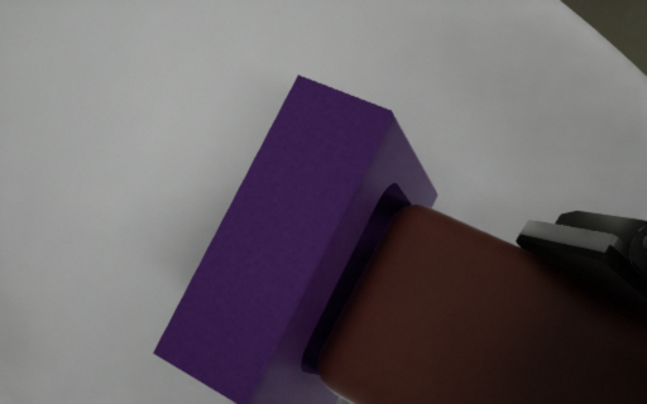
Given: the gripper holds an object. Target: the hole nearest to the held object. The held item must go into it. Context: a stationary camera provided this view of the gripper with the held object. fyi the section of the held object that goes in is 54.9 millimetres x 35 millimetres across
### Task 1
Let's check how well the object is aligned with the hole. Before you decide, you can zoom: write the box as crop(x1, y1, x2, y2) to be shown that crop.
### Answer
crop(180, 4, 580, 404)
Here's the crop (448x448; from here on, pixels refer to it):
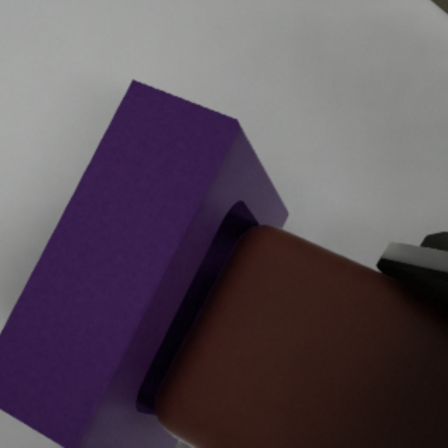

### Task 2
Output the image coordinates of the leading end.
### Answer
[208, 323]

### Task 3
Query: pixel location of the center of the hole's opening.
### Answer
[202, 312]

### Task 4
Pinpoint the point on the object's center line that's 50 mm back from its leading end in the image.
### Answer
[397, 420]

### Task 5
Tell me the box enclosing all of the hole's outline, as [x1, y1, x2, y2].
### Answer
[127, 192, 264, 418]

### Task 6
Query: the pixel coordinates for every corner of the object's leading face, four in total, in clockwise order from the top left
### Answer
[241, 222], [262, 254], [178, 415], [145, 403]

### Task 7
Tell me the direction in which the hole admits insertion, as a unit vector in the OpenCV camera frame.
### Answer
[-0.85, -0.38, 0.37]

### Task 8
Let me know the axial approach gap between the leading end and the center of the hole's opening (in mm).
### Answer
2.2 mm

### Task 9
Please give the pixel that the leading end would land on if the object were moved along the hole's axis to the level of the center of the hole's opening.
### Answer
[200, 319]

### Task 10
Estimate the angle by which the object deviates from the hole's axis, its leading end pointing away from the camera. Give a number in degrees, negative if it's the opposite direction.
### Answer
1

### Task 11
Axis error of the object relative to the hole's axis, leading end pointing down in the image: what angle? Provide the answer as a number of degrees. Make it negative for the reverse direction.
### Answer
-1

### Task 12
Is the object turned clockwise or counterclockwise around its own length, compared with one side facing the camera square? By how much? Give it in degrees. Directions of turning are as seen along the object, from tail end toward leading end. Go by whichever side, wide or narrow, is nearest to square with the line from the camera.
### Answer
clockwise, 4 deg

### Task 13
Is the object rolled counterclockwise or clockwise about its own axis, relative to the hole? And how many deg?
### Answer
clockwise, 3 deg
